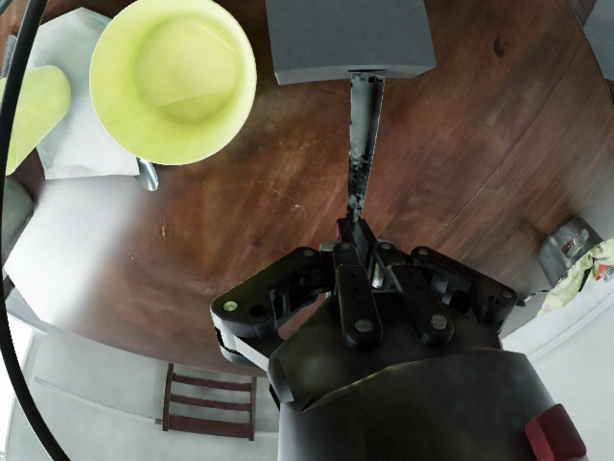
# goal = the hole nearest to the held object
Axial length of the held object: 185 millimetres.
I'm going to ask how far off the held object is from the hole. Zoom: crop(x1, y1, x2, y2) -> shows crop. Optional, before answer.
crop(300, 40, 480, 220)
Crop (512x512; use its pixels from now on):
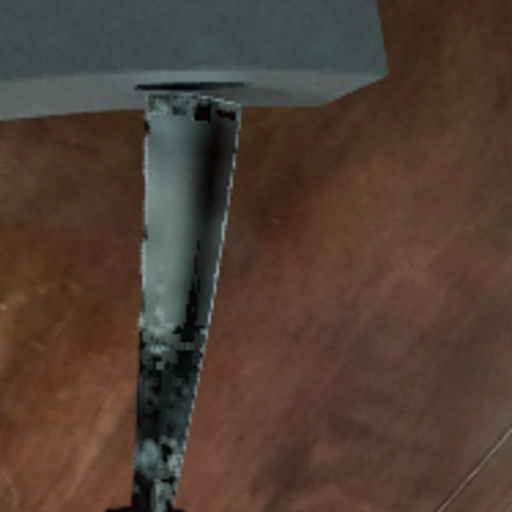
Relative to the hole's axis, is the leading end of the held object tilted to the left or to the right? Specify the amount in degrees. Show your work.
Leading end at (193, 93)
50 mm back along its center line: (172, 346)
If it were straight, that would be at (220, 355)
The difference has a component of 48.8 px to the left
At about 5.14 px/mm, that's 48.8 / 5.14 = 9.5 mm
Its rear end leans asin(9.5 / 50) = 11° that way, so its leading end points to the right
Answer: right, 11°
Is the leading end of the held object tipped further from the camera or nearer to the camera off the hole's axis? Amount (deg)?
nearer, 8°
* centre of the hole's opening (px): (192, 86)
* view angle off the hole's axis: 77°
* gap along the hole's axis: 1.0 mm
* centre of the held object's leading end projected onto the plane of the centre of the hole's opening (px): (192, 88)
